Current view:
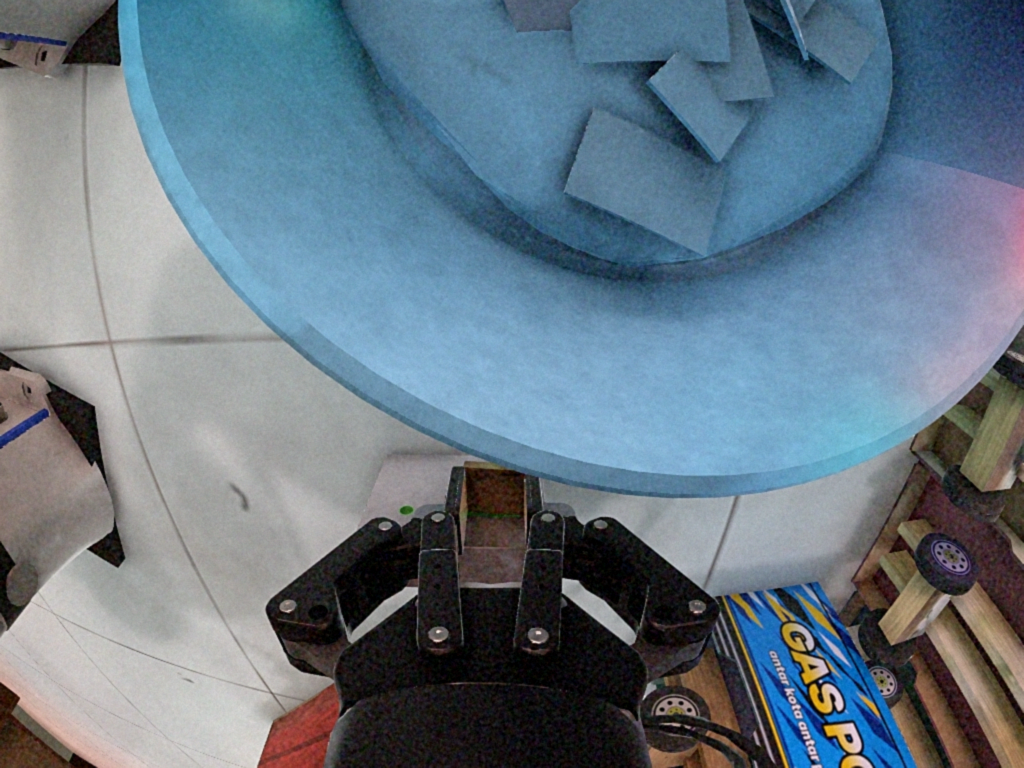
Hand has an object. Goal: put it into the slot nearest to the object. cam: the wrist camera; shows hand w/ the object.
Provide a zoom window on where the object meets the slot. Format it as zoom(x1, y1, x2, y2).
zoom(440, 450, 570, 580)
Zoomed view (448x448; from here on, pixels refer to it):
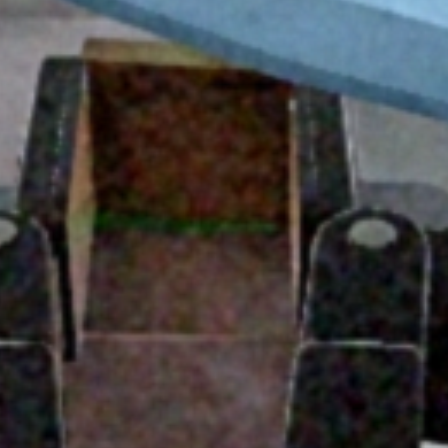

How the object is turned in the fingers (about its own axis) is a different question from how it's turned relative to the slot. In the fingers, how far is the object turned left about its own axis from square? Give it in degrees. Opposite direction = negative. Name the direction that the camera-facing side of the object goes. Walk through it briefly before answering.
Across its leading end, its midline runs from (90, 200) to (299, 214)
Square in the fingers, that would run from (88, 207) to (299, 207)
So it's rolled about 7° left
=> 7

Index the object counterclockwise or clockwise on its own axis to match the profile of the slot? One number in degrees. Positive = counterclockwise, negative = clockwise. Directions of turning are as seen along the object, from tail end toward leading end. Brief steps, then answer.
Across its leading end, its midline runs from (90, 200) to (299, 214)
Matched to the slot, that would run from (89, 206) to (299, 208)
So it's rolled about 6° clockwise
=> 6

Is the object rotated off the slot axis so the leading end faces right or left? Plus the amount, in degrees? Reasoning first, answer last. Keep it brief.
Leading end at (193, 208)
20 mm back along its center line: (192, 81)
If it were straight, that would be at (190, 86)
The difference has a component of 2.1 px right
At about 7.9 px/mm, that's 2.1 / 7.9 = 0.3 mm
Its tail end leans asin(0.3 / 20) = 1° that way, so its leading end points left
=> 1 degree left

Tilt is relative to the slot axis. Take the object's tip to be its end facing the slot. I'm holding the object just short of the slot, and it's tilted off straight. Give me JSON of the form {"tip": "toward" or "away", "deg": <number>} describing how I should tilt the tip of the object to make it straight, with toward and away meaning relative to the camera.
{"tip": "away", "deg": 3}

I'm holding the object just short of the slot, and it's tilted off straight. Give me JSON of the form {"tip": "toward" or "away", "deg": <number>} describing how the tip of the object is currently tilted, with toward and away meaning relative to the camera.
{"tip": "toward", "deg": 3}

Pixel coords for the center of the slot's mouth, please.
(197, 213)

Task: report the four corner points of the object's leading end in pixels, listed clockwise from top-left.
(94, 188), (300, 202), (297, 227), (86, 212)

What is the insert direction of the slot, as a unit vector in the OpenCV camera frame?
[0.01, 0.91, 0.41]

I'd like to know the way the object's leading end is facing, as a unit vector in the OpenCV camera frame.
[0.00, 0.93, 0.36]

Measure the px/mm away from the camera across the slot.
4.8

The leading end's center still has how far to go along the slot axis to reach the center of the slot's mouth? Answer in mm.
1.1 mm

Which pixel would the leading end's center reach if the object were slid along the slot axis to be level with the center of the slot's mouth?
(194, 214)
